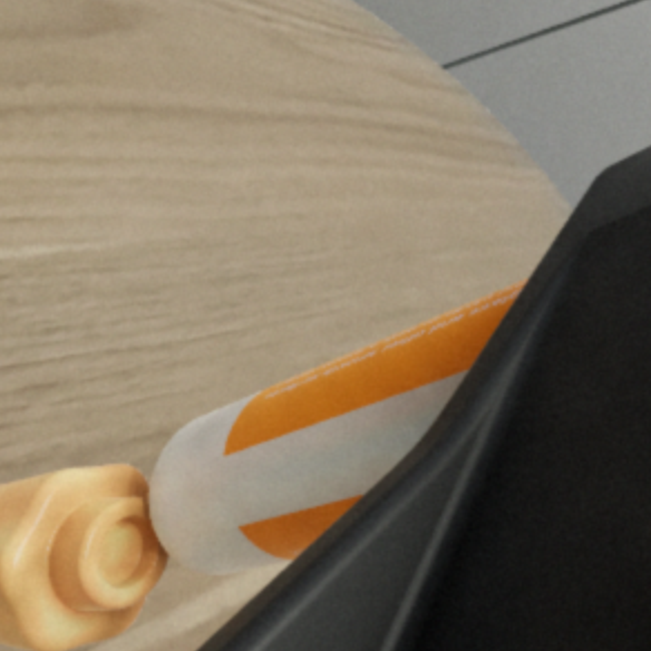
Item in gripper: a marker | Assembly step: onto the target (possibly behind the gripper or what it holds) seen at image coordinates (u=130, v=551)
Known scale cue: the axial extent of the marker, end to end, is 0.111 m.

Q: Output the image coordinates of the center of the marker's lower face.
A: (223, 490)
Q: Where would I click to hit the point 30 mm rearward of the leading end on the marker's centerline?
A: (379, 442)
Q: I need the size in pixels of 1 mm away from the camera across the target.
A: 8.4
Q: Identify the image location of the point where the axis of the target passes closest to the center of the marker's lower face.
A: (151, 550)
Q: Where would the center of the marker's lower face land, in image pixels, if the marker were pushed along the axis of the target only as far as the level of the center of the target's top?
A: (203, 492)
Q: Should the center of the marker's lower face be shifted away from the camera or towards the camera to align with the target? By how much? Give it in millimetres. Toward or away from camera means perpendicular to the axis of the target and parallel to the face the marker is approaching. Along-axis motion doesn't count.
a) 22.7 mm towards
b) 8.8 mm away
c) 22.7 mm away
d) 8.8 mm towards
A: d
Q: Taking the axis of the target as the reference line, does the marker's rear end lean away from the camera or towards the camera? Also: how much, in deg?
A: Towards, 12.4°
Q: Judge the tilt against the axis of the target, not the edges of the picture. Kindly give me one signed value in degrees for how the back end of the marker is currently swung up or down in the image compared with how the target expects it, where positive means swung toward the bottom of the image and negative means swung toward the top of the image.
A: -5.4°
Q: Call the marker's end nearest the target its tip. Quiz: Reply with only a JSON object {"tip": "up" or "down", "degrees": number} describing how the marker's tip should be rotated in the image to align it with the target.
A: {"tip": "up", "degrees": 5.4}
